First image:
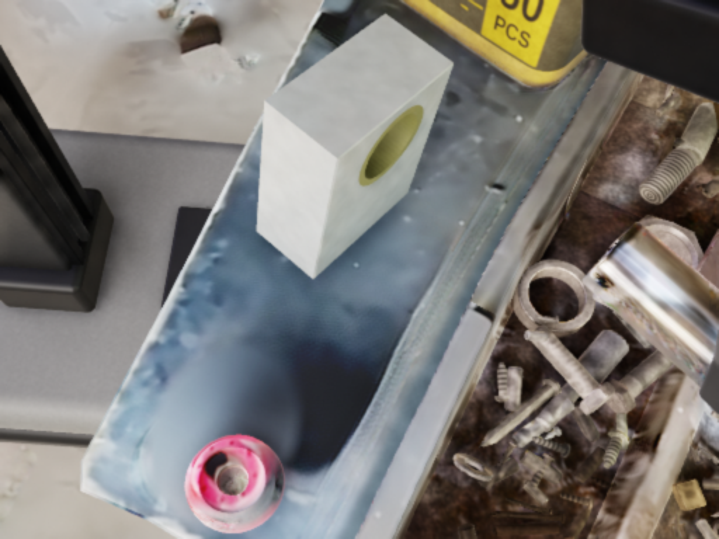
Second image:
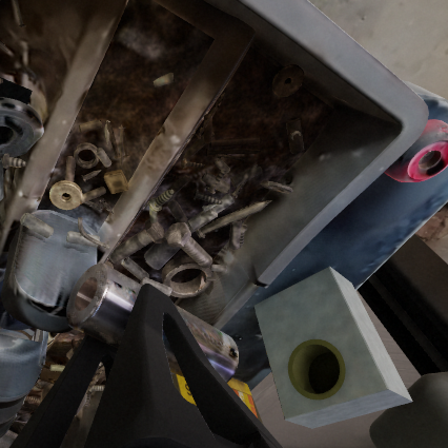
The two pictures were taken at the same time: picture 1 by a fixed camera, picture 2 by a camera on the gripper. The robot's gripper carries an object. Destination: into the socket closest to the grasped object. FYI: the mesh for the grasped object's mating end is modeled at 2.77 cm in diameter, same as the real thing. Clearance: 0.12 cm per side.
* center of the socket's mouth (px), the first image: (391, 146)
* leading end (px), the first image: (608, 251)
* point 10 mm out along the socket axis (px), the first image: (412, 162)
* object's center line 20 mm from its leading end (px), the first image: (655, 290)
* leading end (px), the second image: (216, 360)
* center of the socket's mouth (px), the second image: (315, 368)
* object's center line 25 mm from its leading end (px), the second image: (183, 343)
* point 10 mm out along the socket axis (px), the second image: (306, 364)
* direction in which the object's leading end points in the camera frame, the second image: [0.73, 0.49, 0.48]
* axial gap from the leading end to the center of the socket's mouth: 84.4 mm
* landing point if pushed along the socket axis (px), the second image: (306, 395)
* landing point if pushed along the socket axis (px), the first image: (417, 107)
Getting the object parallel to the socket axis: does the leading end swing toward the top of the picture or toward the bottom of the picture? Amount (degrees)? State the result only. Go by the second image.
up, 3 deg
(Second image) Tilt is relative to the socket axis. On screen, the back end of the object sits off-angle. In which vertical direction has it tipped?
Up
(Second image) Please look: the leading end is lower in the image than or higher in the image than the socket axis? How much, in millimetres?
lower, 17.1 mm
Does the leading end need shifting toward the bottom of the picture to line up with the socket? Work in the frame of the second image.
no
